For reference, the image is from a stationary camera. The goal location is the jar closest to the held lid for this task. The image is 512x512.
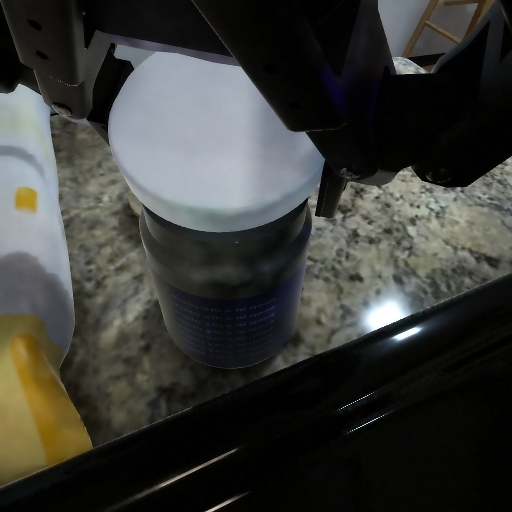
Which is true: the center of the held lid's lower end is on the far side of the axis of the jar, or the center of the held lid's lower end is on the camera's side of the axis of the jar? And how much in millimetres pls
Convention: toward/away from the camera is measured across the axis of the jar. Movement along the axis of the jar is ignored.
0.5 mm to the camera's side
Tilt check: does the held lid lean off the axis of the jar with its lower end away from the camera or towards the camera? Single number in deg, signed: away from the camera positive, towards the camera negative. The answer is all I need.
17
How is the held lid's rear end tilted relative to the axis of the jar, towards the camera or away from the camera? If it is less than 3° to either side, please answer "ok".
Towards
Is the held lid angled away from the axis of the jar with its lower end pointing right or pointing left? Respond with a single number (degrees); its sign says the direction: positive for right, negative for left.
5
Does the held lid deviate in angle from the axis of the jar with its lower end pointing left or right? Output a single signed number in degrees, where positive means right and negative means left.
5
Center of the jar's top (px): (225, 180)
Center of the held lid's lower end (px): (225, 136)
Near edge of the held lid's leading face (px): (230, 232)
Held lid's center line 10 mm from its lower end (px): (222, 113)
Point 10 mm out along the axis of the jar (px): (224, 155)
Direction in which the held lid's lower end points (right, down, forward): [0.03, 0.39, 0.92]
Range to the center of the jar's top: 13.7 cm
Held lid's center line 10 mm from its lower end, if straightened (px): (225, 106)
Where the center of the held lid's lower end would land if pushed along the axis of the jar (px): (226, 181)
